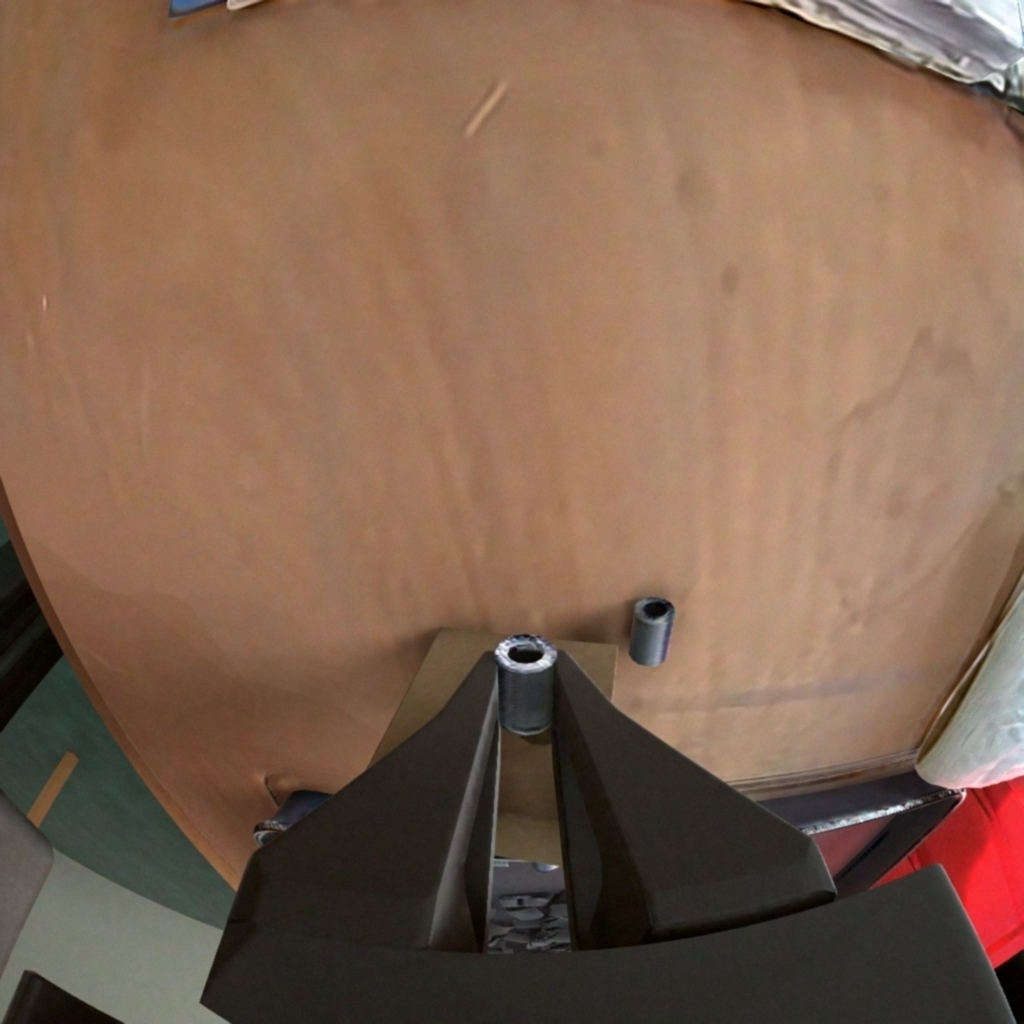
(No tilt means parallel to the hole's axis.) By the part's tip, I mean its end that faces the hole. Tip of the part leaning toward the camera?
Yes
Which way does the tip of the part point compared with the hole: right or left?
Left
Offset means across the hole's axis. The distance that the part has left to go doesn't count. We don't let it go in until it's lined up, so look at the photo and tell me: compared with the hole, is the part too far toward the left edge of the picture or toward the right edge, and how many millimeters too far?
Toward the left edge, 4 mm
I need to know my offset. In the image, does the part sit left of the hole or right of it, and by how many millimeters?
Left of it, 4 mm
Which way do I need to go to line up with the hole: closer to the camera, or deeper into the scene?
Deeper into the scene.
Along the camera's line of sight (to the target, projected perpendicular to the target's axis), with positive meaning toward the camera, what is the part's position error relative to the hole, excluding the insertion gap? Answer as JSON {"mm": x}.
{"mm": 11}
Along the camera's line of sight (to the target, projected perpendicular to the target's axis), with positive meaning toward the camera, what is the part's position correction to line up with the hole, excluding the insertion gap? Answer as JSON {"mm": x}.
{"mm": -11}
